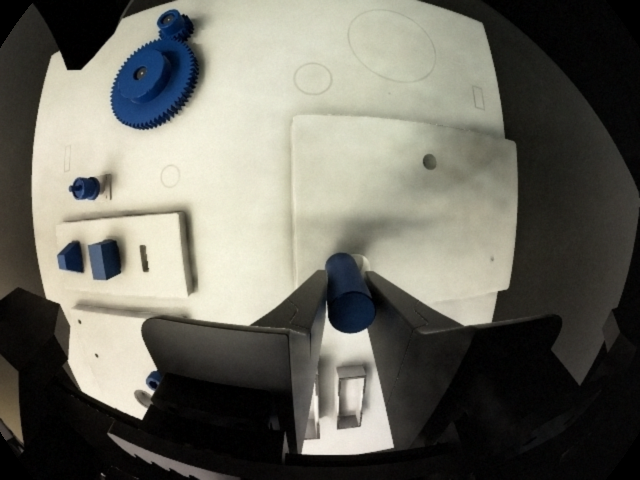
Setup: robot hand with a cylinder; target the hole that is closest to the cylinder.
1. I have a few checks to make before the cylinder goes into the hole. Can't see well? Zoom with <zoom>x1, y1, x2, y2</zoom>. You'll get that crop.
<zoom>280, 240, 380, 340</zoom>
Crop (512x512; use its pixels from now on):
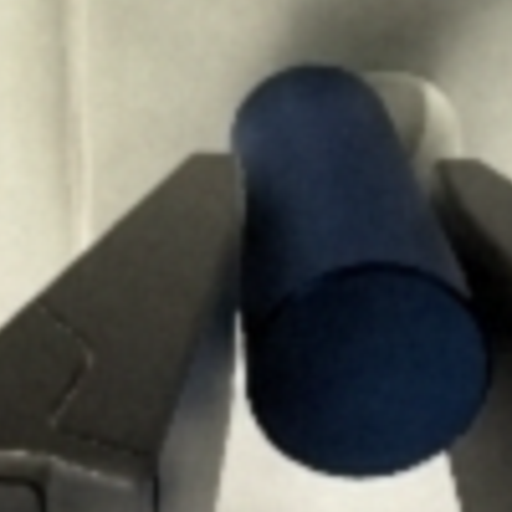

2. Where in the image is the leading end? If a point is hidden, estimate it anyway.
x=311, y=141

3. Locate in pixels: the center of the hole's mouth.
x=382, y=151

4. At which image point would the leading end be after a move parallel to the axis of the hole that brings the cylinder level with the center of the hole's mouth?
x=306, y=133

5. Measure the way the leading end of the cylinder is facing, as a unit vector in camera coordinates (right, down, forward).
[0.00, -0.21, 0.98]

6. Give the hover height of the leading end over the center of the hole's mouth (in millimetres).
3.2 mm

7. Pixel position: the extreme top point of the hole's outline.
x=384, y=71

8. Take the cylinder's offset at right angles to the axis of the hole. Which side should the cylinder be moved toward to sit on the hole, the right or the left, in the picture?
right

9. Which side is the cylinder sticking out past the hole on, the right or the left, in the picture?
left

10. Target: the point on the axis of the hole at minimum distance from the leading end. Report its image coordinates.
x=389, y=159

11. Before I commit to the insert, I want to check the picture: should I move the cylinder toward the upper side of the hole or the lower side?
Move it toward the lower side in the picture.

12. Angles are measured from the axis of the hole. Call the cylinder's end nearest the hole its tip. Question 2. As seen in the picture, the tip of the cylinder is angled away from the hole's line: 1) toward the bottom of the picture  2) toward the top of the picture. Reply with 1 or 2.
2

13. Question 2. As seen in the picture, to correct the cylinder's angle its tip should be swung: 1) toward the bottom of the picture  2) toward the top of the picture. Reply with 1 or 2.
1
